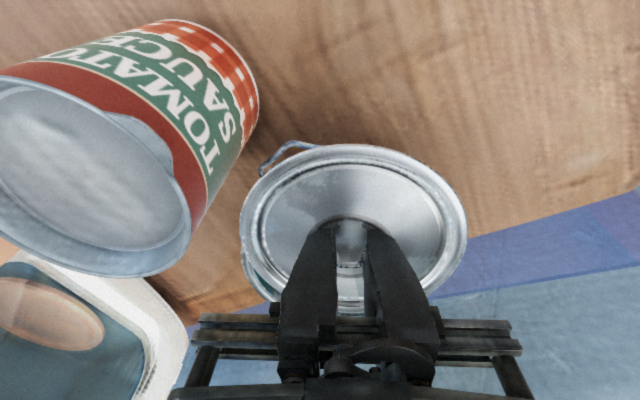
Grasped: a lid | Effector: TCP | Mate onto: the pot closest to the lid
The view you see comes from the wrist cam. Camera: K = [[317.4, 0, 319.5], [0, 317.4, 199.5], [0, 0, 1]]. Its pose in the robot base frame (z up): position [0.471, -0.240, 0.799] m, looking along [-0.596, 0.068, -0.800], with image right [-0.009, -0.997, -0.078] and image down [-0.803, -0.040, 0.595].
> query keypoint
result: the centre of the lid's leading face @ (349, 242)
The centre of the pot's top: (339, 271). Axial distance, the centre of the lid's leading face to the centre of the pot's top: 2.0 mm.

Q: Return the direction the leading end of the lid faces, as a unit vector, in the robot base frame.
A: [-0.01, -0.01, -1.00]
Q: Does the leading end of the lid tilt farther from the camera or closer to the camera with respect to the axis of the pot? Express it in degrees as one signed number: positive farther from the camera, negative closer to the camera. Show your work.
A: If it were straight, the lid would be seen about 44° from end-on
It's seen about 44° from end-on
Its tail end leans 44 - 44 = 0°
Final answer: 0
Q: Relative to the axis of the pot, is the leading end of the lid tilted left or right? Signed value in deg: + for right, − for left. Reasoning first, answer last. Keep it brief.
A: Leading end at (349, 242)
10 mm back along its center line: (349, 258)
If it were straight, that would be at (349, 258)
The difference has a component of 0.3 px left
At about 2.32 px/mm, that's 0.3 / 2.32 = 0.1 mm
Its tail end leans asin(0.1 / 10) = 1° that way, so its leading end points right
Final answer: 1
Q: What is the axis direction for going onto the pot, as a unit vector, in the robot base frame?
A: [0.00, 0.00, -1.00]
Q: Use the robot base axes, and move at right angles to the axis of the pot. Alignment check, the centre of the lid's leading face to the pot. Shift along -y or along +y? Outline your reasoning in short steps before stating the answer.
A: Move right ≈ -4.6 mm, along [0.02, -1.00, 0.00]
Move farther from the camera ≈ 22.4 mm, along [-1.00, -0.02, 0.00]
y: -4.6 × -1.0 + 22.4 × -0.02 = 4.2 mm
Final answer: +y
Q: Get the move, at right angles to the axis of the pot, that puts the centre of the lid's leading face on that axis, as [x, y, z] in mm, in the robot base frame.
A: [-22.5, 4.2, 0.0]
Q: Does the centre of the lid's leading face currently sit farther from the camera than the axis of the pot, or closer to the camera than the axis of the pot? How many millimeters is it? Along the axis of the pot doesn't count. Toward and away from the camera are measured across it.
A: Closer, 22.4 mm
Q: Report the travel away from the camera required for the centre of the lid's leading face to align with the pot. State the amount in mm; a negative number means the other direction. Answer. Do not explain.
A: 22.4
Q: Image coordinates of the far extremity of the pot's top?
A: (338, 327)
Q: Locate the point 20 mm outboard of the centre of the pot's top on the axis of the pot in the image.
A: (337, 305)
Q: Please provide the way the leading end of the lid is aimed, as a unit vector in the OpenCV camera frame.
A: [0.09, -0.59, 0.80]
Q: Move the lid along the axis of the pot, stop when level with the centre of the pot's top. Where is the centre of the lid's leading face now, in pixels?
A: (349, 239)
